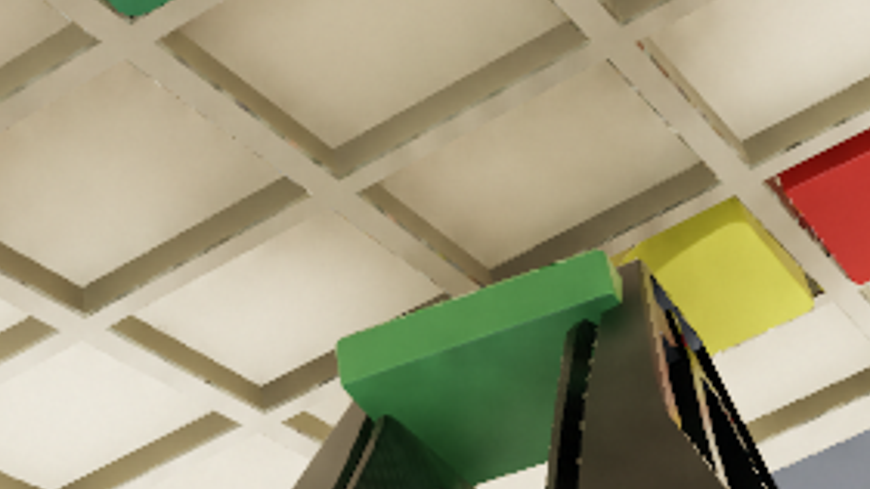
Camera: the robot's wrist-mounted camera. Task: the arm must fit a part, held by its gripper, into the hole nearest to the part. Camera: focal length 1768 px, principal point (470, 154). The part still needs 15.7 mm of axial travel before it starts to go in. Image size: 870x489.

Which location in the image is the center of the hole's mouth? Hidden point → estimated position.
(546, 188)
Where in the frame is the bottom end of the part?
(512, 356)
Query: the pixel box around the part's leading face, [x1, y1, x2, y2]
[330, 243, 678, 453]
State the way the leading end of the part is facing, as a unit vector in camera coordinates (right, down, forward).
[-0.16, -0.78, 0.61]
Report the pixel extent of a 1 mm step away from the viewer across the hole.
5.8
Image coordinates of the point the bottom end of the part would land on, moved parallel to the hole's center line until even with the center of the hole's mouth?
(475, 217)
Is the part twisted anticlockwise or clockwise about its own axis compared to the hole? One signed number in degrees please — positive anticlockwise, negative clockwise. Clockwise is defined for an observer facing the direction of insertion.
-10.0
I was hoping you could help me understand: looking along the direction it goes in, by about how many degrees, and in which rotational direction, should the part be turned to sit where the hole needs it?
10.0° counterclockwise
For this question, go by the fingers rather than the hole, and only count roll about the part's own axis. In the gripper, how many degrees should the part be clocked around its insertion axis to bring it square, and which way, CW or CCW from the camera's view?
9.3° CCW
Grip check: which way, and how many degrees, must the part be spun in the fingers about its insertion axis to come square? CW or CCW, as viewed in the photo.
CCW 9.3°
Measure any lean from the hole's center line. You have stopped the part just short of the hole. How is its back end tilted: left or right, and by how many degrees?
Left, 2.8°
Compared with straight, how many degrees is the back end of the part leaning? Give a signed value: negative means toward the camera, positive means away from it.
-2.2°
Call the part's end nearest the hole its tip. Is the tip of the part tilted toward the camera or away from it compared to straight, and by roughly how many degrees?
Away from the camera, 2.2°
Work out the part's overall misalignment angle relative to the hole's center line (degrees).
3.5
